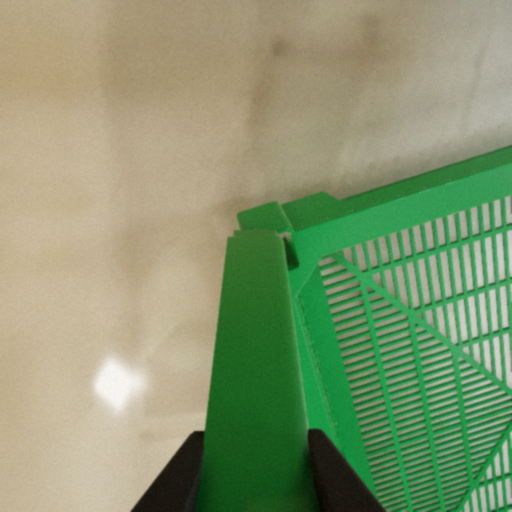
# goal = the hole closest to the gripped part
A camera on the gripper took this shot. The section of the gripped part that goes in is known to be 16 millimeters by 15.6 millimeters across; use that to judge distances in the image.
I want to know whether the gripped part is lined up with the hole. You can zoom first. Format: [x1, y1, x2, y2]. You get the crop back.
[170, 200, 350, 380]
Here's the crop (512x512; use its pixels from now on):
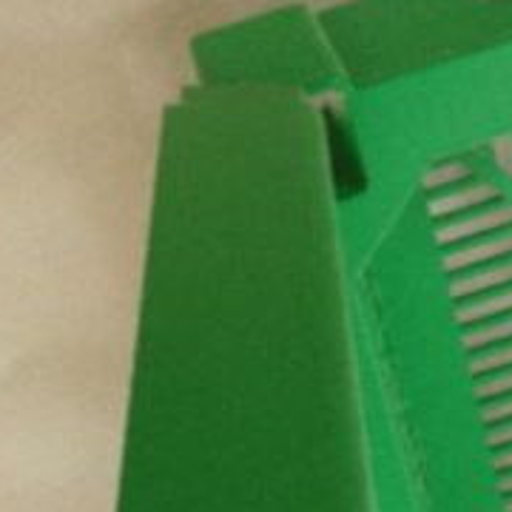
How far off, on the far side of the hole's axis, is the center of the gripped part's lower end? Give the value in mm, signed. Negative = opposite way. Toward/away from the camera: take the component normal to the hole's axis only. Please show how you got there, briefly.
Leading end at [244, 142], hole at [297, 158]
Gap along the axis ≈ 2.5 mm
Pushed straight in, it lands at [241, 133]
Its miss has a component of 43.5 px towards the camera
Scale that way ≈ 6.81 px/mm
Offset = 43.5 / 6.81 = 6.4 mm
Answer: -6.4
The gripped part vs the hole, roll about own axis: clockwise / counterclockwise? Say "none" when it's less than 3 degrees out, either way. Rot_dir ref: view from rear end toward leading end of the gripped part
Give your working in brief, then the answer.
Across its leading end, its midline runs from [183, 142] to [306, 141]
Matched to the hole, that would run from [185, 157] to [304, 126]
So it's rolled about 15° clockwise
Answer: clockwise
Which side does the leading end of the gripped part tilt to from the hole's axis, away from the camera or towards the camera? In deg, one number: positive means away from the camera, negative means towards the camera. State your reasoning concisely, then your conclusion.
Leading end at [244, 142]
50 mm back along its center line: [246, 330]
If it were straight, that would be at [323, 365]
The difference has a component of 55.4 px towards the camera
At about 8.25 px/mm, that's 55.4 / 8.25 = 6.7 mm
Its rear end leans asin(6.7 / 50) = 8° that way, so its leading end points away from the camera
Answer: 8
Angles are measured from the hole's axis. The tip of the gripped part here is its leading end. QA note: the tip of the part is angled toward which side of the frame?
Right
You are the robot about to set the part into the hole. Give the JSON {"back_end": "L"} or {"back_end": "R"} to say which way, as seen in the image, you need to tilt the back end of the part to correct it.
{"back_end": "R"}
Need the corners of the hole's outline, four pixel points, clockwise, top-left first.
[221, 125], [341, 86], [370, 191], [253, 228]
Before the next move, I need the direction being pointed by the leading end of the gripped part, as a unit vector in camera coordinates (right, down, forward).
[0.00, -0.38, 0.92]
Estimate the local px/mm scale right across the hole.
7.7
